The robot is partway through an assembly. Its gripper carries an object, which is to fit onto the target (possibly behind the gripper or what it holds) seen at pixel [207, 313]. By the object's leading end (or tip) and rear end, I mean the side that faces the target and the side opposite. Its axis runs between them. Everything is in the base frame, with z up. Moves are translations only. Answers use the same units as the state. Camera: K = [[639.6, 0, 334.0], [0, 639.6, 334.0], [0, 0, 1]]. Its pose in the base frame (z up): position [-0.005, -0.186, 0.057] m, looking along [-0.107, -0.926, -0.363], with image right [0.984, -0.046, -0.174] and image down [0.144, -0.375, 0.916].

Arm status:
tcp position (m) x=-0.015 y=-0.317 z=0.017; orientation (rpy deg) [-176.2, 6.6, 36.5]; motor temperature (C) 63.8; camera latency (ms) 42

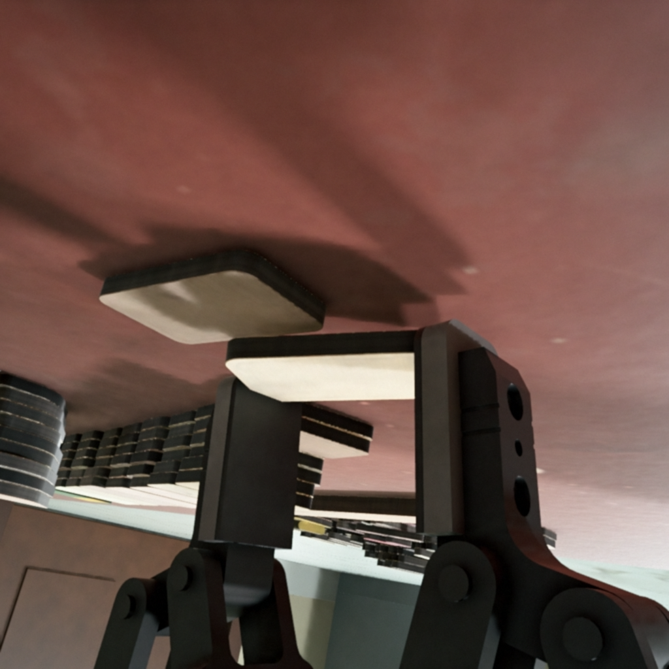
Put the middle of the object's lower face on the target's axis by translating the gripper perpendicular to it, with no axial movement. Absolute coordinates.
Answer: x=-0.048 y=-0.316 z=0.017
